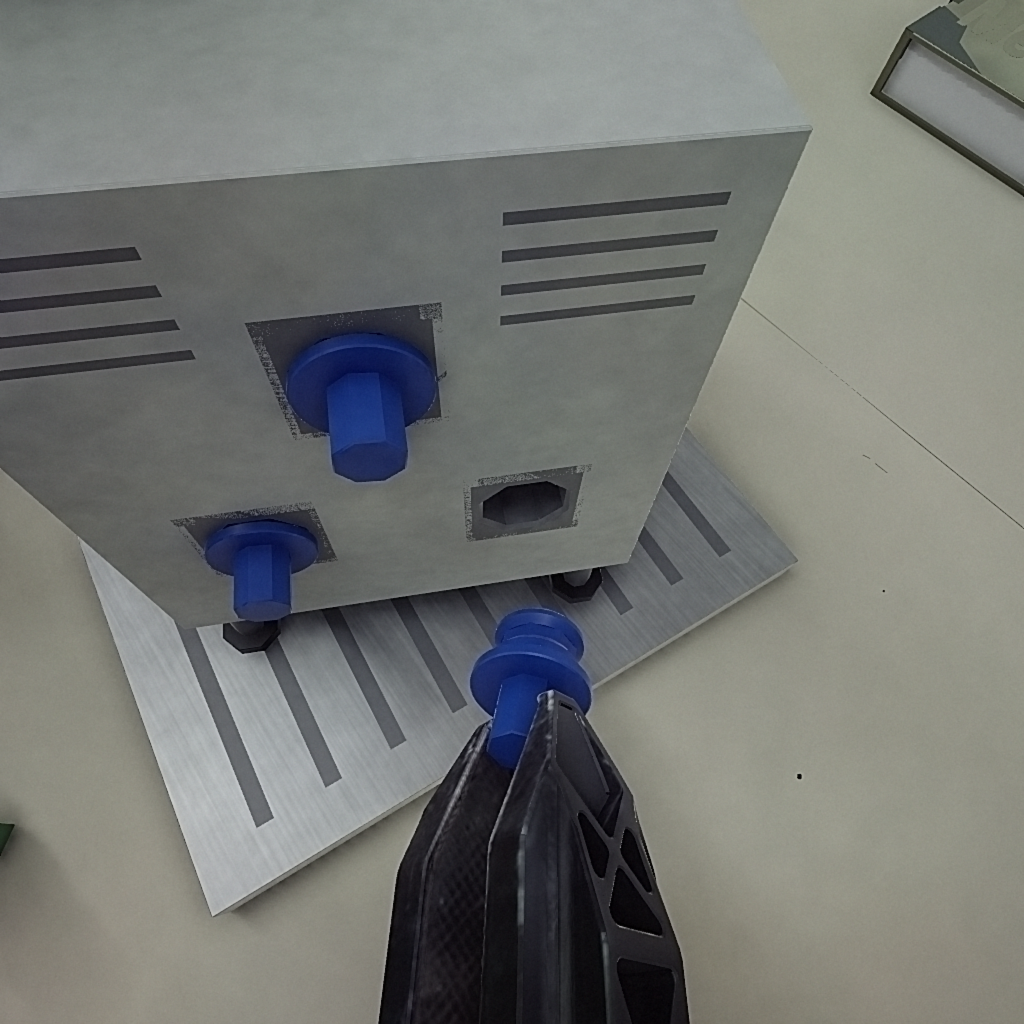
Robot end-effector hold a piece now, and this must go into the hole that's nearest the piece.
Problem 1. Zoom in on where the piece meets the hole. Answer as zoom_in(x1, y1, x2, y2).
zoom_in(330, 380, 810, 860)
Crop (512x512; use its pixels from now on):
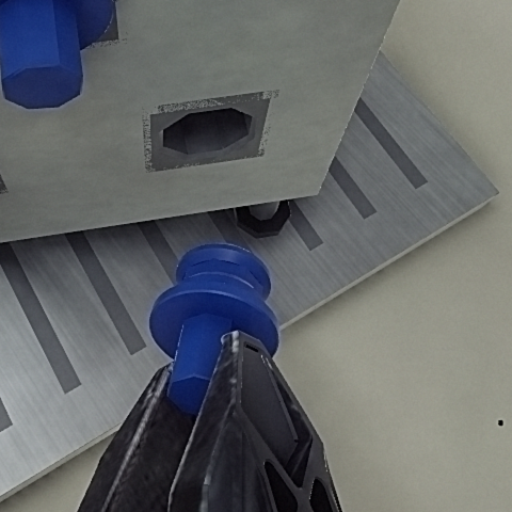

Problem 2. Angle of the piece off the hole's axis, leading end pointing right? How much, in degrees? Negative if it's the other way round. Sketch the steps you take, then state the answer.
Leading end at (225, 269)
20 mm back along its center line: (208, 356)
If it were straight, that would be at (246, 376)
The difference has a component of 32.0 px left
At about 5.74 px/mm, that's 32.0 / 5.74 = 5.6 mm
Its back end leans asin(5.6 / 20) = 16° that way, so its leading end points right
=> 16

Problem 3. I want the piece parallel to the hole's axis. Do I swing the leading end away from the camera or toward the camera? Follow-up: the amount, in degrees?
toward, 27°

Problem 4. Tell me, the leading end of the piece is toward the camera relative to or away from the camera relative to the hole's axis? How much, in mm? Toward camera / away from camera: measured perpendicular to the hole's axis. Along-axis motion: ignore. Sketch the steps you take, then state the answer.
Leading end at (225, 269), hole at (207, 135)
Gap along the axis ≈ 29.6 mm
Pushed straight in, it lands at (198, 135)
Its miss has a component of 1.7 px toward the camera
Scale that way ≈ 2.23 px/mm
Offset = 1.7 / 2.23 = 0.8 mm
=> toward, 0.8 mm
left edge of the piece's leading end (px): (181, 269)
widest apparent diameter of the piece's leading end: 90 px
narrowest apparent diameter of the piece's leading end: 61 px
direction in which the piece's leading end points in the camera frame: [0.17, -0.61, 0.78]
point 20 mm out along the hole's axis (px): (225, 222)
